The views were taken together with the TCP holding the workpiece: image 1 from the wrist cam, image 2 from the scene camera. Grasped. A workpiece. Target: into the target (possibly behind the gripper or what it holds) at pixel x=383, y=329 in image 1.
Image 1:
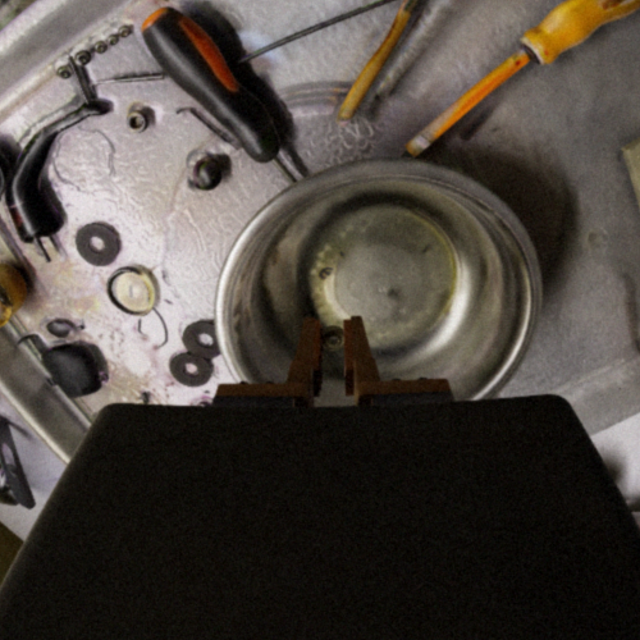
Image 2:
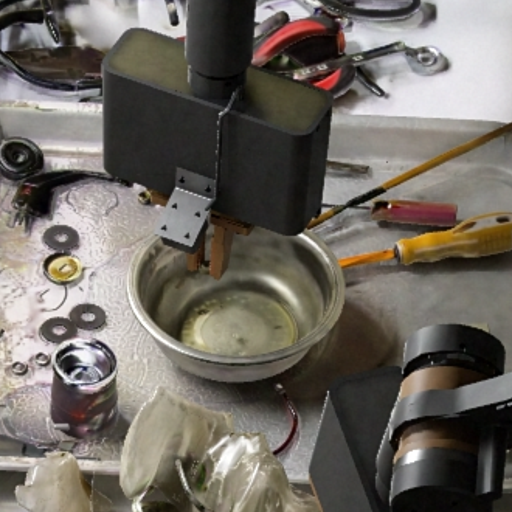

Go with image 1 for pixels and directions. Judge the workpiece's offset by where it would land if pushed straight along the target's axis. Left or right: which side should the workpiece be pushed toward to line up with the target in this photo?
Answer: right
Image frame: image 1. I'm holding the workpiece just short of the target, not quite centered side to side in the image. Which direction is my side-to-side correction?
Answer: Rightward.
